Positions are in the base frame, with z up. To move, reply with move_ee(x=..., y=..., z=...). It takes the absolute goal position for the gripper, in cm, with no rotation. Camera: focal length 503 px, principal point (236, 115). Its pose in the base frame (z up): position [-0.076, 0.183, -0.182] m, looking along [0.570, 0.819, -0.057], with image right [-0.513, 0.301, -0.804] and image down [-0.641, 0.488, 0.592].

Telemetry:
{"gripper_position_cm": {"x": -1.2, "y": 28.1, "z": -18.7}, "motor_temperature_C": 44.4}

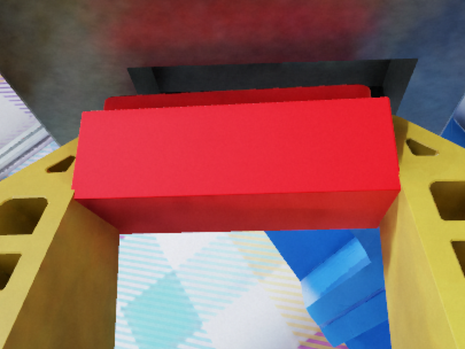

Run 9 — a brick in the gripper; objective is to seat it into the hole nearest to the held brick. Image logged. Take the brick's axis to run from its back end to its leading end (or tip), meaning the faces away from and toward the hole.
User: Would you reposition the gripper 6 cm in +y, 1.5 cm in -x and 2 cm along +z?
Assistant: move_ee(x=-2.7, y=34.1, z=-16.7)
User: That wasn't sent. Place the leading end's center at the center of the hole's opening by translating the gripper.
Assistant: move_ee(x=-1.1, y=28.6, z=-19.6)
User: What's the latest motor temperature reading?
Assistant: 44.4 C
